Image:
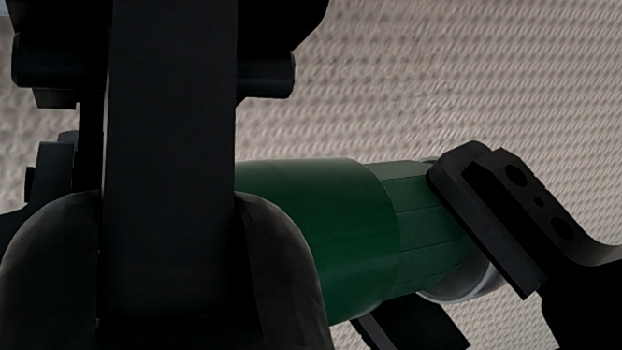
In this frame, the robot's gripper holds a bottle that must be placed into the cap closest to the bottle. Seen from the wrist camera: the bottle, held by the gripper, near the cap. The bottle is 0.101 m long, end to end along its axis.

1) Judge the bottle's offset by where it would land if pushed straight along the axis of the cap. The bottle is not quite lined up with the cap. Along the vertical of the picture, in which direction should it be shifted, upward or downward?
Downward
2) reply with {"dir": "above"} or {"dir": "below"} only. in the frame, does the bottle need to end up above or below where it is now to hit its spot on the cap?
{"dir": "below"}
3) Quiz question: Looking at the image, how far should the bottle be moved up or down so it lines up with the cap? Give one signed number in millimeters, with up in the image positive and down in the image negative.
-2.8 mm
